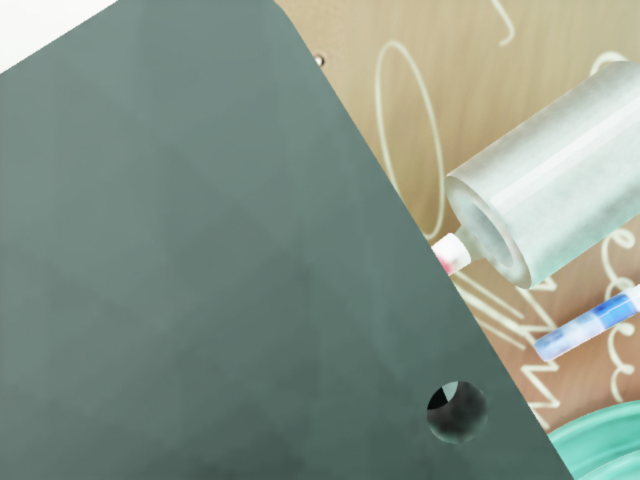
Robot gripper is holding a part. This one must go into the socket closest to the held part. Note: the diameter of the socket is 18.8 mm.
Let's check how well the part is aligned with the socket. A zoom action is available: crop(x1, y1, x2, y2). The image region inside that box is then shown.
crop(400, 170, 540, 310)
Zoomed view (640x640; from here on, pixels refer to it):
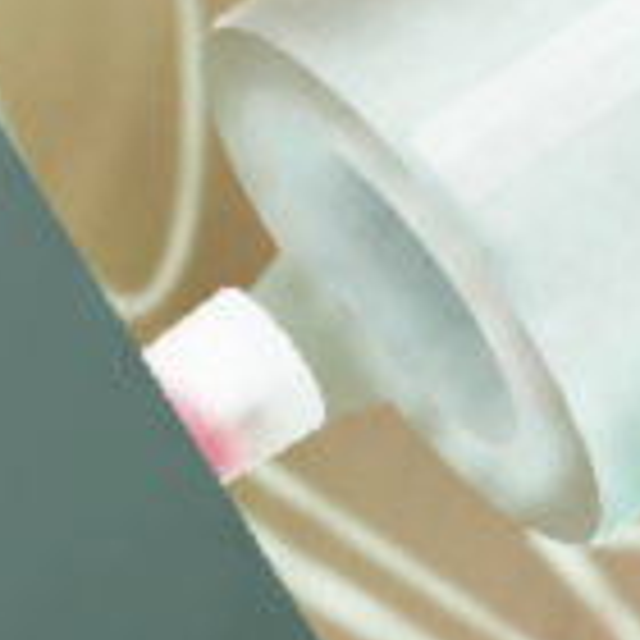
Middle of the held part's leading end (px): [271, 357]
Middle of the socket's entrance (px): [391, 287]
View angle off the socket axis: 76°
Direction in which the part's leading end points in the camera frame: [0.83, -0.55, 0.11]
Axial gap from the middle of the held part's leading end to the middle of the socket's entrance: 5.9 mm
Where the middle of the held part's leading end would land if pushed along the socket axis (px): [367, 291]
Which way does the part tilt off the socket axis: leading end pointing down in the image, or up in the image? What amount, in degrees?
0°
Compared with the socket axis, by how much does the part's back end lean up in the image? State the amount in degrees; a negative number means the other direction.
0
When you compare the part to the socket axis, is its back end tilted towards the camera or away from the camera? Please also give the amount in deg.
4° towards
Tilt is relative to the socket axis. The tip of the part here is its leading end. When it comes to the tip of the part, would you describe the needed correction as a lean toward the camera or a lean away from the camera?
Toward
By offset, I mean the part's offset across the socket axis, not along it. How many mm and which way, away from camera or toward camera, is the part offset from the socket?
4.3 mm away from the camera.
